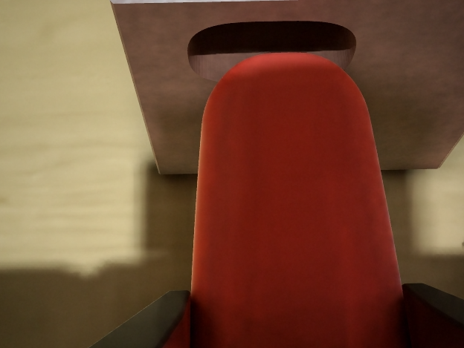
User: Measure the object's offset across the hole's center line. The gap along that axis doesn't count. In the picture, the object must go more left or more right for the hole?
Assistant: More left
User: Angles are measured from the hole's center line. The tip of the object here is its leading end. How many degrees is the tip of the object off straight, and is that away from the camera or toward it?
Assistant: 8°, toward the camera
